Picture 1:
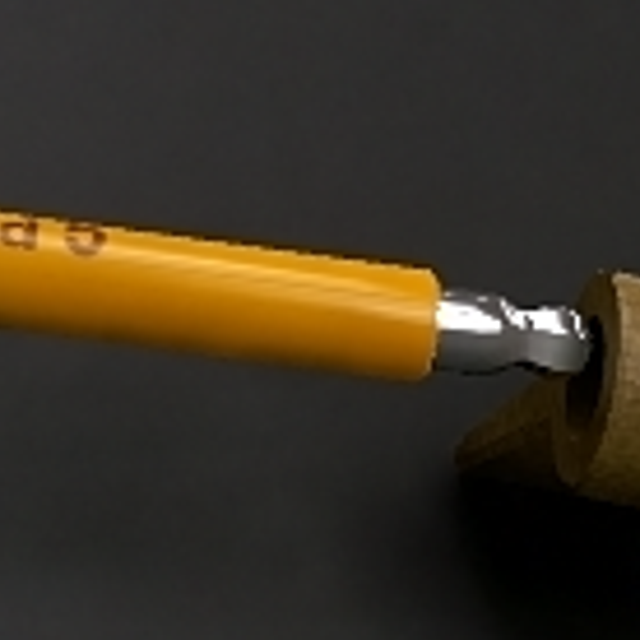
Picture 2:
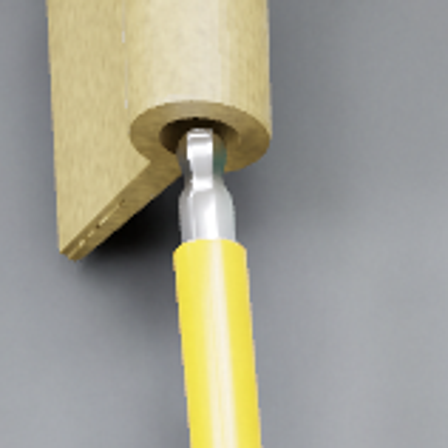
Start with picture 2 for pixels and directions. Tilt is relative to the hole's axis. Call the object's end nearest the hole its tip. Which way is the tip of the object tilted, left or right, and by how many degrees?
Left, 3 degrees

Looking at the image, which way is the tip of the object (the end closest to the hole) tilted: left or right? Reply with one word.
left

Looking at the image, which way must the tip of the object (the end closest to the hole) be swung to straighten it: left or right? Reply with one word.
right

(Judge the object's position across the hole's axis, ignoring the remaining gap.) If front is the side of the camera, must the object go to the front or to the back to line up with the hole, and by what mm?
To the back, 3.0 mm.

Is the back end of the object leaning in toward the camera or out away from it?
away

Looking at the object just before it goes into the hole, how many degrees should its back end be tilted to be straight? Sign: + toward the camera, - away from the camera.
+3°

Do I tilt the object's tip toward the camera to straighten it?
No.
